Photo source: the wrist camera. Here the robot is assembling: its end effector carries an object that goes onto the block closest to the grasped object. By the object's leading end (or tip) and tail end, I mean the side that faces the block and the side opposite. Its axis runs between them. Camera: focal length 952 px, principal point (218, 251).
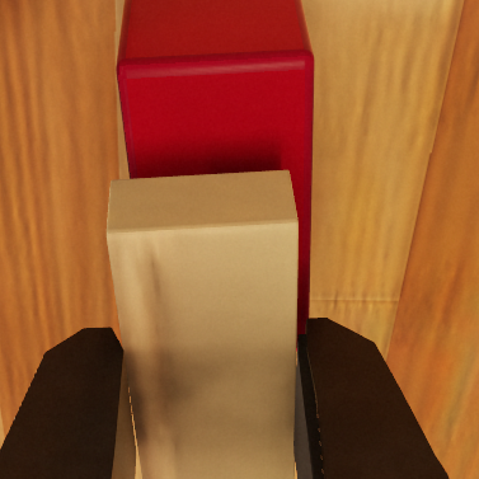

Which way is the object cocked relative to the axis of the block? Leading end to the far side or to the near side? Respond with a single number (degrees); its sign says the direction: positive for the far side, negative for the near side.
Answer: -0.4

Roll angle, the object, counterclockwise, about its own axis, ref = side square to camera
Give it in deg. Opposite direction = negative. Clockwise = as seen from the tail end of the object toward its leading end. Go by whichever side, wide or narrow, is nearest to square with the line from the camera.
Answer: +0.6

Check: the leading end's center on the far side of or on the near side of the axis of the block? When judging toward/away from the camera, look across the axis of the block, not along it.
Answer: far side

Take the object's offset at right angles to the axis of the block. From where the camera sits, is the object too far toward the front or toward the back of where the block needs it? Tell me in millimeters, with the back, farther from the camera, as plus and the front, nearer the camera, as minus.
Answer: +11.2 mm
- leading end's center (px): (209, 324)
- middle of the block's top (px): (223, 228)
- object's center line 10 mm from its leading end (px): (211, 369)
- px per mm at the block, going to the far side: 4.9
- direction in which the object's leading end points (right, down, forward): [-0.04, -0.63, 0.77]
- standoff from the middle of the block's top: 10.6 mm
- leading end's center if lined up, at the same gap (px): (225, 270)
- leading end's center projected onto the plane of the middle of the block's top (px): (208, 281)
